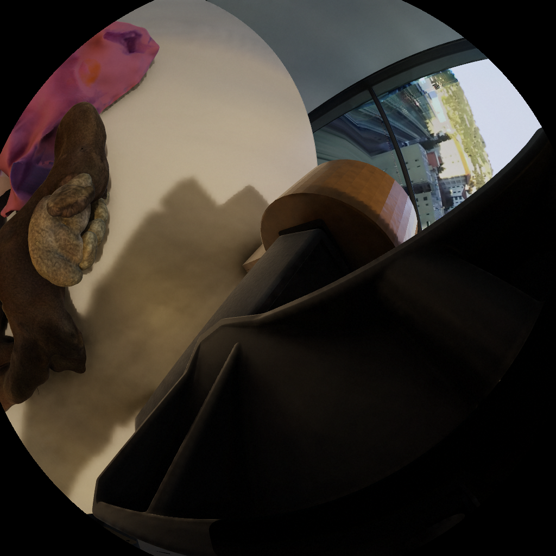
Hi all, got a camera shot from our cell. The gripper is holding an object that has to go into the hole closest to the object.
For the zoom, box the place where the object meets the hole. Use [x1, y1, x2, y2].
[240, 120, 430, 310]
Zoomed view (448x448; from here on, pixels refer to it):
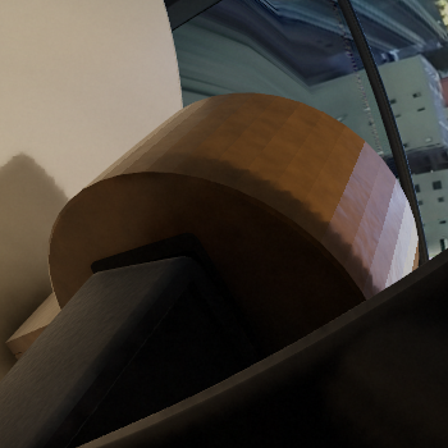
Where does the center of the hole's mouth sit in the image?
(198, 345)
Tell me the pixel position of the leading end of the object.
(202, 340)
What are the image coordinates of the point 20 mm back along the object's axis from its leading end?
(155, 409)
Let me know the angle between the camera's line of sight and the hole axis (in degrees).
54.4°
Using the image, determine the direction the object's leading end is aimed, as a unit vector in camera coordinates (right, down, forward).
[0.58, -0.74, 0.34]
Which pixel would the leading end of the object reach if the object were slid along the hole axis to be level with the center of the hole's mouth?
(215, 320)
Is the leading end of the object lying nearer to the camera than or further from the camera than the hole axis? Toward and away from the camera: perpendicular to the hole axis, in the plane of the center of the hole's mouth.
nearer
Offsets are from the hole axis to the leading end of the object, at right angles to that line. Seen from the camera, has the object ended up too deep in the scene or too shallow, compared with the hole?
Too shallow
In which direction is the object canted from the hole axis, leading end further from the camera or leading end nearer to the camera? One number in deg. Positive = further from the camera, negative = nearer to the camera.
-5.8
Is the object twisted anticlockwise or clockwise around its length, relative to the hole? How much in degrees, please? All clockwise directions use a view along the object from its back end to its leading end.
clockwise, 1.0°
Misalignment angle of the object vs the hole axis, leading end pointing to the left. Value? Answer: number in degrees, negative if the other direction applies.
-0.3
